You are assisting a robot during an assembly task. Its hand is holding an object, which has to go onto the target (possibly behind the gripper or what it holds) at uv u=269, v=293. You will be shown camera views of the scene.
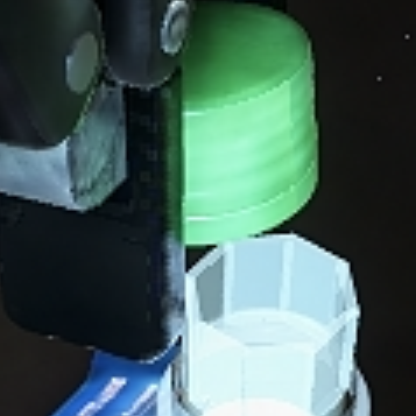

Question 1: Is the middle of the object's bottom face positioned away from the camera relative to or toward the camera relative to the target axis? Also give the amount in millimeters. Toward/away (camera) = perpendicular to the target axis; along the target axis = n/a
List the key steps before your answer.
Leading end at (203, 183), target at (269, 293)
Gap along the axis ≈ 9.4 mm
Pushed straight on, it lands at (202, 242)
Its miss has a component of 50.3 px away from the camera
Scale that way ≈ 5.92 px/mm
Offset = 50.3 / 5.92 = 8.5 mm
=> 8.5 mm away

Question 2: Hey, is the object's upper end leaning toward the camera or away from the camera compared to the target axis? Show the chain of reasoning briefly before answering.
Leading end at (203, 183)
10 mm back along its center line: (198, 107)
If it were straight, that would be at (204, 116)
The difference has a component of 9.3 px away from the camera
At about 5.76 px/mm, that's 9.3 / 5.76 = 1.6 mm
Its upper end leans asin(1.6 / 10) = 9° that way, so its leading end points toward the camera
=> Away

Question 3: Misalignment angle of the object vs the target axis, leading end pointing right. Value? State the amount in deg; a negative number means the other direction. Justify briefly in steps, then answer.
Leading end at (203, 183)
10 mm back along its center line: (198, 107)
If it were straight, that would be at (204, 116)
The difference has a component of 7.4 px left
At about 9.01 px/mm, that's 7.4 / 9.01 = 0.8 mm
Its upper end leans asin(0.8 / 10) = 5° that way, so its leading end points right
=> 5
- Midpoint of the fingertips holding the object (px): (144, 266)
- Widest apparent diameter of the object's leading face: 226 px
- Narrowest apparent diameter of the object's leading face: 119 px
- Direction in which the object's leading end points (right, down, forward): [0.18, 0.74, 0.65]
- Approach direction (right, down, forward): [0.13, 0.62, 0.77]
